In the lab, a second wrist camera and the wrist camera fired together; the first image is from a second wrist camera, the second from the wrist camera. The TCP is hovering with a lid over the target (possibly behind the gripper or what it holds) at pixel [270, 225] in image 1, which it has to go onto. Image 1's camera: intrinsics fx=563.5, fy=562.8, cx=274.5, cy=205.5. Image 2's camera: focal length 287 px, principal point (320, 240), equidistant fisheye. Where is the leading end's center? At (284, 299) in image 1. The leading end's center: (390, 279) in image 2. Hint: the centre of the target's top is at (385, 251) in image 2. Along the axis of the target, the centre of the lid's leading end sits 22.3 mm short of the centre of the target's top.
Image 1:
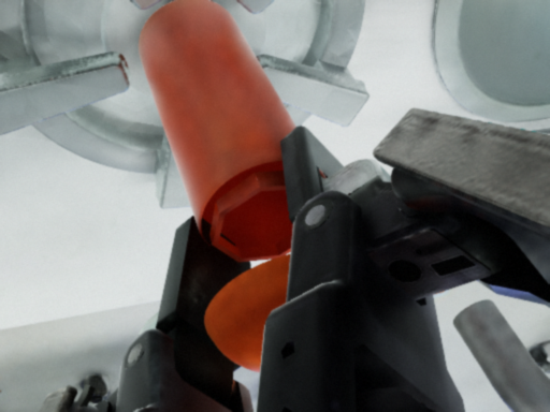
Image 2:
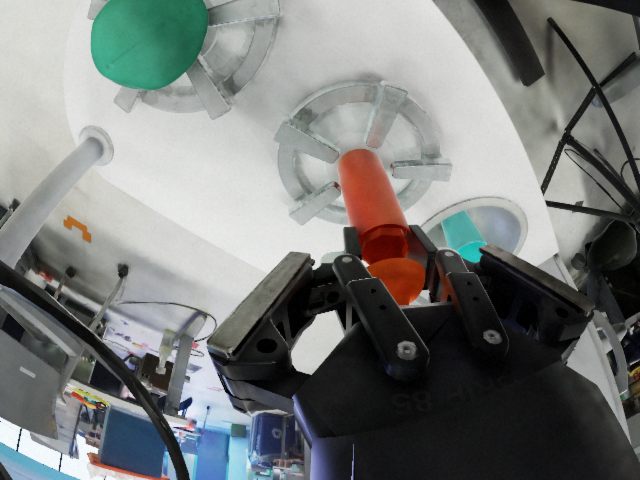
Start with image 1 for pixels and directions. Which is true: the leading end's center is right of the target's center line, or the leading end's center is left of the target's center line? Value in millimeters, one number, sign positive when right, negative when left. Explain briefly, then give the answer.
Leading end at (284, 299), target at (270, 225)
Gap along the axis ≈ 22.3 mm
Pushed straight on, it lands at (257, 222)
Its miss has a component of 11.3 px left
Scale that way ≈ 4.13 px/mm
Offset = 11.3 / 4.13 = 2.7 mm
Final answer: -2.7
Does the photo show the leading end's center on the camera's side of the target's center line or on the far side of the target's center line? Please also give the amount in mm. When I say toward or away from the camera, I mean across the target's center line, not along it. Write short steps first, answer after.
Image 1: leading end at (284, 299), target at (270, 225)
Image 2: leading end at (390, 279), target at (385, 251)
Let g be the gap along the axis, d the offset away from image 1's camera, and s the offset to the right in image 1
s ≈ -2.7 mm
In image 1 it looks 16.1 mm out along the axis: 0.8 g + 0.6 d + 0.01 s = 16.1
In image 2 it looks -0.1 mm across the axis (right is positive): -0.69 d + 0.73 s = -0.1
Solving: g = 22.2 mm, d = -2.7 mm
Final answer: 2.7 mm to the camera's side
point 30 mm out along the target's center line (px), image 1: (309, 332)
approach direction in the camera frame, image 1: [-0.27, -0.73, 0.63]
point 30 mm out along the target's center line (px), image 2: (393, 296)
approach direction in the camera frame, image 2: [0.00, -0.72, 0.70]
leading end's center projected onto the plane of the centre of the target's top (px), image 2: (384, 246)
